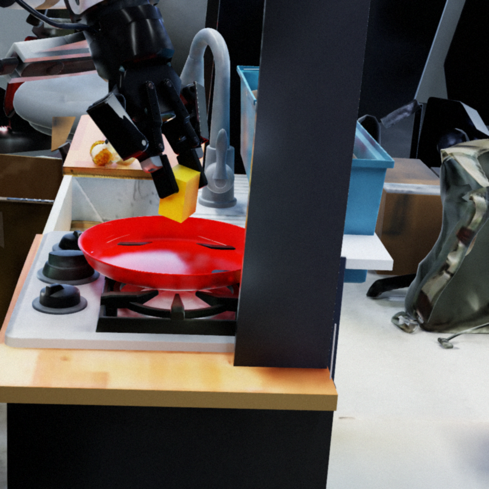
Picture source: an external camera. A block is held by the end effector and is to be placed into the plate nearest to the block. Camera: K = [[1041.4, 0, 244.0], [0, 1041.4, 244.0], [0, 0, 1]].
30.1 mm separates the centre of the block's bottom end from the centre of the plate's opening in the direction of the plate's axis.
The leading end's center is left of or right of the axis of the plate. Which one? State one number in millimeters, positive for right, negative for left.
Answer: 0.7
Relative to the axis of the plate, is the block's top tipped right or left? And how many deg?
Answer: Right, 4 degrees
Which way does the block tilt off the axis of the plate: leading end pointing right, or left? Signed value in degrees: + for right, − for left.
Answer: -4
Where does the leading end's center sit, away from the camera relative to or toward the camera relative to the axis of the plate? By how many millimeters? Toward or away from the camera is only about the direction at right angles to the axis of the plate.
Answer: Hard to tell from this view: somewhere between 4.0 mm toward and 9.0 mm away. I'd look again from closer, or from another side.
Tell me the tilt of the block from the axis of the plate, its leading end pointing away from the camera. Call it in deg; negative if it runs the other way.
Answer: 3
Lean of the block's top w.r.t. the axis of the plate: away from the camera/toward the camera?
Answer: Toward
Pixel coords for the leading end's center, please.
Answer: [177, 213]
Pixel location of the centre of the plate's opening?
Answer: [174, 242]
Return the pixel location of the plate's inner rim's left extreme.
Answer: [80, 238]
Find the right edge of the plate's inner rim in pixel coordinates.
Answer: [268, 246]
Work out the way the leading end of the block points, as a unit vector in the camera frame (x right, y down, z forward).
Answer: [-0.14, 0.93, 0.35]
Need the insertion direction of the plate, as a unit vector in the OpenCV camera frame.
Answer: [-0.06, 0.95, 0.30]
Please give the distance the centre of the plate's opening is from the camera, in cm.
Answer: 99.8 cm
